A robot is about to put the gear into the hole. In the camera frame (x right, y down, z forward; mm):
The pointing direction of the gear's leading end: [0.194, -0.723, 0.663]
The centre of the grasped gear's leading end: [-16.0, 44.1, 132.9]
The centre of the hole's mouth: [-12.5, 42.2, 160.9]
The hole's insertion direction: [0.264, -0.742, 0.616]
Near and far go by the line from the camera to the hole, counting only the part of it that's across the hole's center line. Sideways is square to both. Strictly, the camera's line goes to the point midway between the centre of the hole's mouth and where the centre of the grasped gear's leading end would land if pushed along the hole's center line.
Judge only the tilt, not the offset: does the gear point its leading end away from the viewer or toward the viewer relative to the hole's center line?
Away
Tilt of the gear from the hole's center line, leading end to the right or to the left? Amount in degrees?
3° left
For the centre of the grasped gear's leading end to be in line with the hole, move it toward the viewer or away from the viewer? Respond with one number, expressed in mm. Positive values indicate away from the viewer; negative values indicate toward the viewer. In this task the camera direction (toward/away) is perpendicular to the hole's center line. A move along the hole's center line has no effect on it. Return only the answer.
20
